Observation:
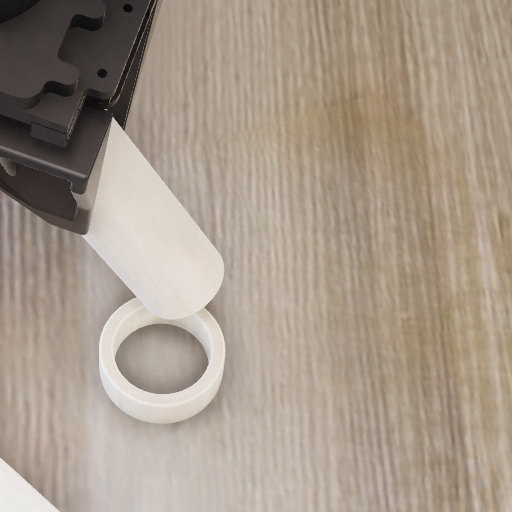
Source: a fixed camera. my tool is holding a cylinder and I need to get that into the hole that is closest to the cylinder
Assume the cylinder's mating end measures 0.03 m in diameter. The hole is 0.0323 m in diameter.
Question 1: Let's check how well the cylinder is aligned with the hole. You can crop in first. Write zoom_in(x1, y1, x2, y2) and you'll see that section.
zoom_in(40, 110, 350, 420)
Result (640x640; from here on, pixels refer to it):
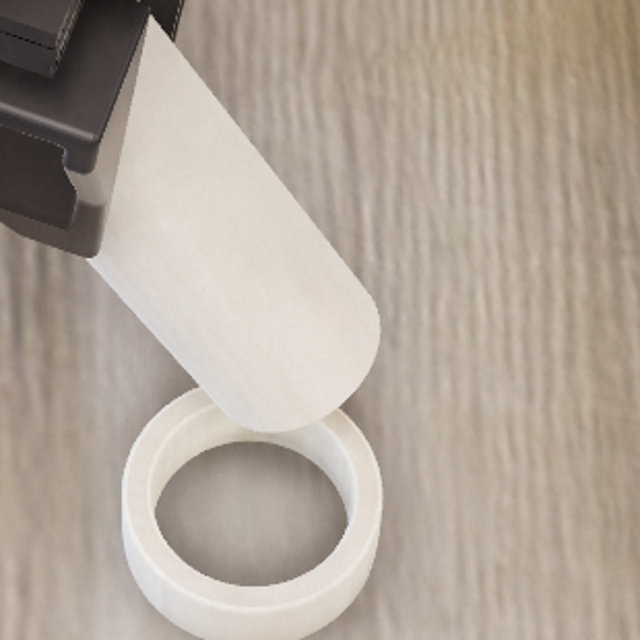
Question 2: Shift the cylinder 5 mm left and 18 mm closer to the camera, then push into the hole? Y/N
No. Tilt the cylinder's upper end 28° right and 5° closer to the camera, pivoting on its bottom. Then make that move, and push it straight in.
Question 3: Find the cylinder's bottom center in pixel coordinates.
[295, 351]
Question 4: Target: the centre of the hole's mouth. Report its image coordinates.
[252, 490]
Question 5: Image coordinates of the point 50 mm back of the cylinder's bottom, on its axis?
[148, 176]
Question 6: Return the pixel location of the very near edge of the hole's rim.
[245, 586]
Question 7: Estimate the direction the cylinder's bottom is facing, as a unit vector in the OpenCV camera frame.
[0.40, 0.53, 0.75]
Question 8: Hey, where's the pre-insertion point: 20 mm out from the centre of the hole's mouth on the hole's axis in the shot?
[255, 435]
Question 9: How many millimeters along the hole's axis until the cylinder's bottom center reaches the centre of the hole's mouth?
14 mm
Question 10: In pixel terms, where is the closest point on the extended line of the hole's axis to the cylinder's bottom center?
[254, 452]
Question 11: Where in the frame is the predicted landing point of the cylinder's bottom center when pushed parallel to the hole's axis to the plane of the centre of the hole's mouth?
[292, 391]
